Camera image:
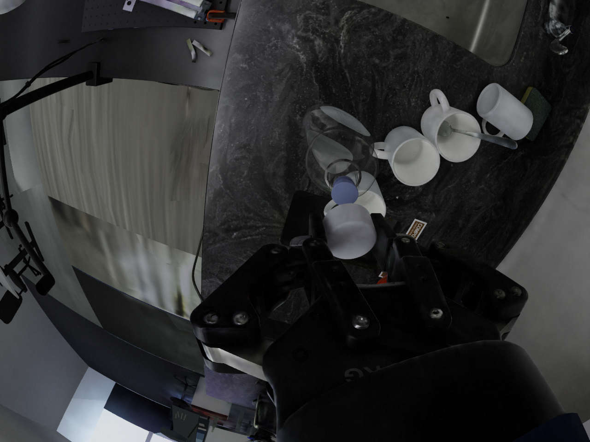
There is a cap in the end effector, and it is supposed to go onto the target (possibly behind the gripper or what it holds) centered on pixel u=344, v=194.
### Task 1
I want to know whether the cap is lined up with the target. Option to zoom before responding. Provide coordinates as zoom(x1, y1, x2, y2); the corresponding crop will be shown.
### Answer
zoom(300, 160, 400, 260)
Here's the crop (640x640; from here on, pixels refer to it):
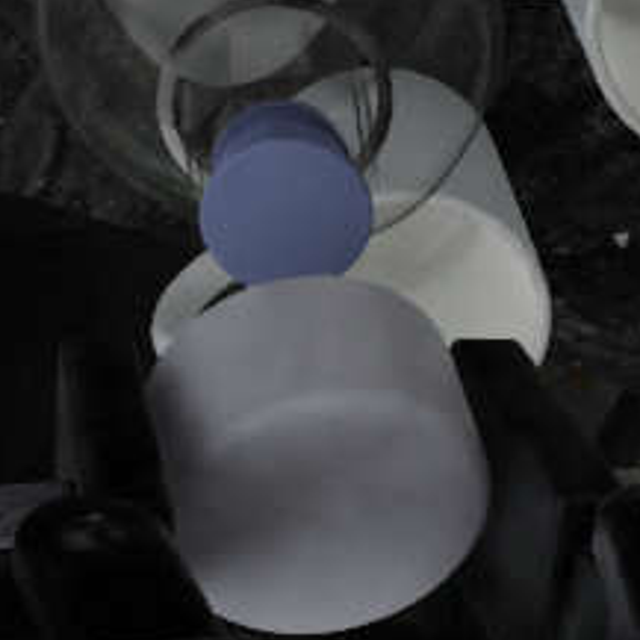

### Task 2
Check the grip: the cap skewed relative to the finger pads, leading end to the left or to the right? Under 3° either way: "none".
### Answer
none

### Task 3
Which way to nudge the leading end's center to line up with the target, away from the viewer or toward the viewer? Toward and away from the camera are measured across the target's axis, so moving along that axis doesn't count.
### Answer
Toward

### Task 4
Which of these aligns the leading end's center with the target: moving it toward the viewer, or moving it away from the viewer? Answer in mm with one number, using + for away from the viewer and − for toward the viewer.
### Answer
-1.9

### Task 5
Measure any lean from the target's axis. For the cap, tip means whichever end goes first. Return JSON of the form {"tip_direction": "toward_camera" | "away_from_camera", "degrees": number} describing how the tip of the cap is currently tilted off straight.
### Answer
{"tip_direction": "toward_camera", "degrees": 7}

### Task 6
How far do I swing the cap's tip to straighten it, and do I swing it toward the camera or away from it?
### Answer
7°, away from the camera
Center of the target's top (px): x=286, y=219
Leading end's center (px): x=299, y=403
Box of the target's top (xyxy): [199, 139, 373, 295]
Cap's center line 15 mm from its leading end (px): x=325, y=507
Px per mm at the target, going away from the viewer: 7.5
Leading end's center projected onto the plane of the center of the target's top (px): x=288, y=233
